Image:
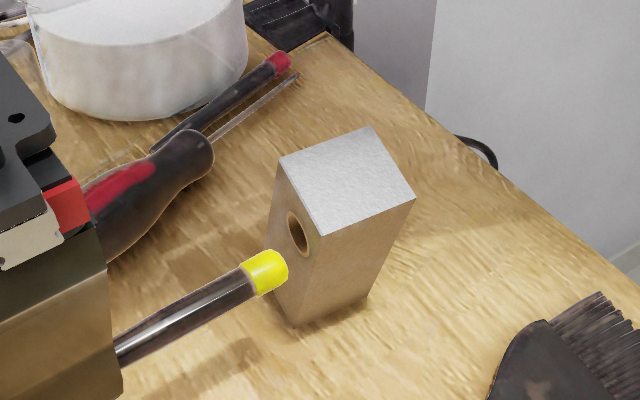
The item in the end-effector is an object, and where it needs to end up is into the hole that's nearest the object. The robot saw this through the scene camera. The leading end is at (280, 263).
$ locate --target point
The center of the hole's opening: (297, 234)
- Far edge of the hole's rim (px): (292, 236)
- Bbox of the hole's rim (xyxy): [288, 215, 307, 253]
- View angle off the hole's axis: 73°
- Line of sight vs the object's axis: 70°
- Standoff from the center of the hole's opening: 8 mm
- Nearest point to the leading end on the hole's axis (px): (271, 244)
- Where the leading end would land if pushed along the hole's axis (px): (307, 252)
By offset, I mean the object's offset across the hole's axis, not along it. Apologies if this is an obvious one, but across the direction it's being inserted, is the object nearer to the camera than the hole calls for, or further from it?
nearer
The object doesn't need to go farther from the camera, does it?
Yes, it does.
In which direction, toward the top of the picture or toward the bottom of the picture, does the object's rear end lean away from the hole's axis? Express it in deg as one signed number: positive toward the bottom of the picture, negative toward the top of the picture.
+6
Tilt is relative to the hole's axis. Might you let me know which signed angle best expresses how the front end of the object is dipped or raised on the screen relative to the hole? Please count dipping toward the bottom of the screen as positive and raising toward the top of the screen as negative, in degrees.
-6°
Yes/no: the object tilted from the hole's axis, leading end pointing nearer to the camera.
No
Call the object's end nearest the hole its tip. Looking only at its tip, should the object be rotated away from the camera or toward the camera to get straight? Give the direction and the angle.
Toward the camera, 5°
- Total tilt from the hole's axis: 7°
